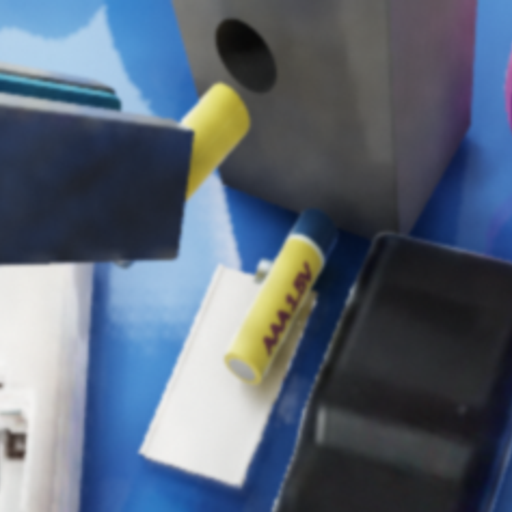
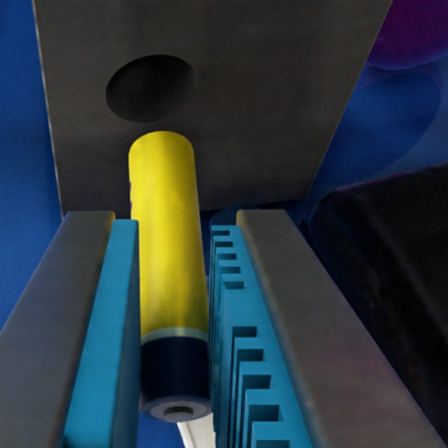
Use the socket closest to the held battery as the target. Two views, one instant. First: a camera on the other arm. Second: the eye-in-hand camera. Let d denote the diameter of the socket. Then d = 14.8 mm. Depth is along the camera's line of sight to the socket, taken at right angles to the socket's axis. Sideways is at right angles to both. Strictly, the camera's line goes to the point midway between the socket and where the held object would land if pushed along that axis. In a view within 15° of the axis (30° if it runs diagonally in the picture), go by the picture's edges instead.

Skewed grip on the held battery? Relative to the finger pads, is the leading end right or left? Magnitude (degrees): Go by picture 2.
left, 3 degrees

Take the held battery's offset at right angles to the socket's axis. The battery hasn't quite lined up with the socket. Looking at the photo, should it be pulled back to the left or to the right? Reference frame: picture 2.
It should be pulled back to the right.

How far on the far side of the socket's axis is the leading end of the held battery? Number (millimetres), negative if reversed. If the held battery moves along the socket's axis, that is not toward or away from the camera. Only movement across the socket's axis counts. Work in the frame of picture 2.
4.0

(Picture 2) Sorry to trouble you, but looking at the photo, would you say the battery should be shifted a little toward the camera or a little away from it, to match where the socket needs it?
toward

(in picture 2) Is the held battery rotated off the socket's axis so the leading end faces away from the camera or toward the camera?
away

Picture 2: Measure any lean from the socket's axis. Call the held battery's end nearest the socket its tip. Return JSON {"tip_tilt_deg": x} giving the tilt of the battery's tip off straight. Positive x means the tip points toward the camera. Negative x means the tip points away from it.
{"tip_tilt_deg": -4}
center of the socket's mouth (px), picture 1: (246,57)
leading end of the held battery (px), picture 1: (231,108)
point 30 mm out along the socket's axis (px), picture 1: (178,166)
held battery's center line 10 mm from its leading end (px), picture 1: (204,139)
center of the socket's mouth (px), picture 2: (151,90)
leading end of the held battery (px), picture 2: (160,152)
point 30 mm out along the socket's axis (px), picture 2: (186,253)
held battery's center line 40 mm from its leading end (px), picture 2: (176,386)
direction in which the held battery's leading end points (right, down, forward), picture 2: [-0.03, -0.89, 0.46]
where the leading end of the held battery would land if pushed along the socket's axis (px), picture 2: (151,108)
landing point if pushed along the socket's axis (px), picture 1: (250,77)

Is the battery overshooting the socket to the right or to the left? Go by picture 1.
right

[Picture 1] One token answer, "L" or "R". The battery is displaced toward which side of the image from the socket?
R

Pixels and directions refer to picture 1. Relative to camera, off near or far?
Far

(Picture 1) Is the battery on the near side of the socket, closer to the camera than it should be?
No
